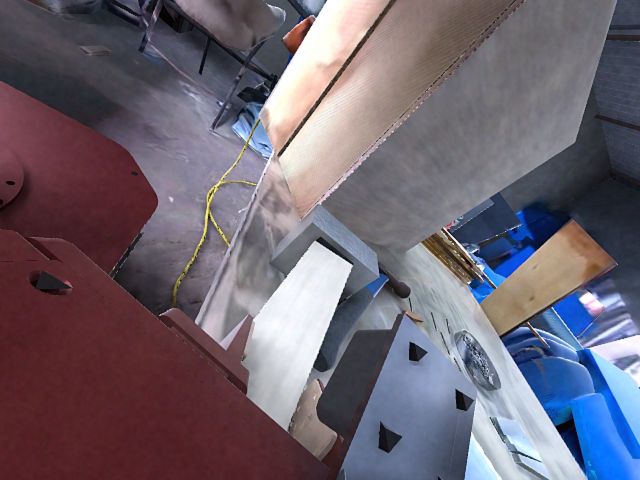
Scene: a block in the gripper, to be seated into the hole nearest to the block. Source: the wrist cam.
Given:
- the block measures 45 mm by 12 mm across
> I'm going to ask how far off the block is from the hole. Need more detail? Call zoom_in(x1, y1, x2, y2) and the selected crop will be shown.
zoom_in(200, 170, 510, 480)
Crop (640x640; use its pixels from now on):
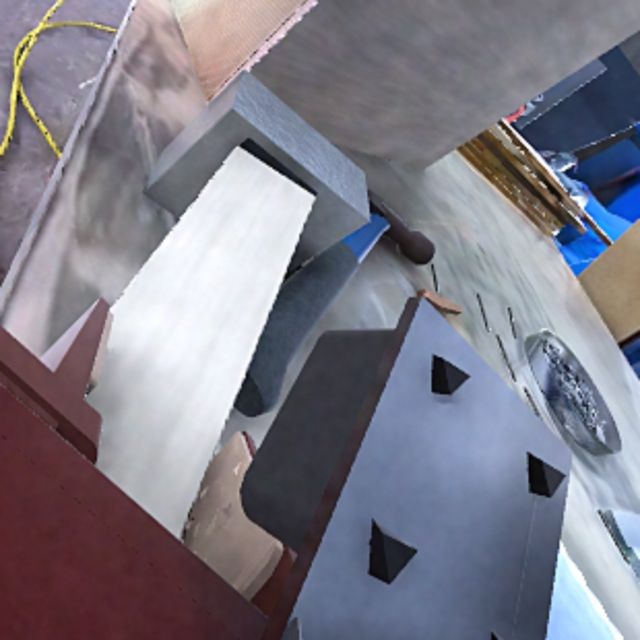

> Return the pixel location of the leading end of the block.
(270, 178)

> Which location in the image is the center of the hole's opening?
(274, 174)

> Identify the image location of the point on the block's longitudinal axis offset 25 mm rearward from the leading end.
(254, 208)

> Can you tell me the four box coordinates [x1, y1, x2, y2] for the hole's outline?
[228, 136, 318, 208]

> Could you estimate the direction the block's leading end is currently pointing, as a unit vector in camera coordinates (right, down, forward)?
[0.34, -0.46, 0.82]

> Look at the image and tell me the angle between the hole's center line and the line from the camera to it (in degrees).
38

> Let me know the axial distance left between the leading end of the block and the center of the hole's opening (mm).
9

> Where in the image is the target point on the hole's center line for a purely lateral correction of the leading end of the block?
(272, 186)

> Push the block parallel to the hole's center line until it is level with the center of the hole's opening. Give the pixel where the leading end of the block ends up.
(272, 166)

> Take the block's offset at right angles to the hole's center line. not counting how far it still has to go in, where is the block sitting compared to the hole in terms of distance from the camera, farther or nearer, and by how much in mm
nearer, 4 mm

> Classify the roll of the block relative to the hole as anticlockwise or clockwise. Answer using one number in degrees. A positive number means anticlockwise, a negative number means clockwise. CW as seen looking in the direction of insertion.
15

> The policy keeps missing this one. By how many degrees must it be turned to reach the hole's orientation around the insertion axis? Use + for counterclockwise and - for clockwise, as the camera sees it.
-15°

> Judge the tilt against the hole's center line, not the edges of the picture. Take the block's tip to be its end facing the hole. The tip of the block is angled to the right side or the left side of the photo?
It is angled to the right side.

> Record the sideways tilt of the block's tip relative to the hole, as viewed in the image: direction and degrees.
Right, 13°

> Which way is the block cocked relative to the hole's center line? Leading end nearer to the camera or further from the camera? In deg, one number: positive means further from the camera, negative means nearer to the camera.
4

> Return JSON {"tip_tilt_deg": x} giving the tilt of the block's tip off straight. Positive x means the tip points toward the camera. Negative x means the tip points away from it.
{"tip_tilt_deg": -4}

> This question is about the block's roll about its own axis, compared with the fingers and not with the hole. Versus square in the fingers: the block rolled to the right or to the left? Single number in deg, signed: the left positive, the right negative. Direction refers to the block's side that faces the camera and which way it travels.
16
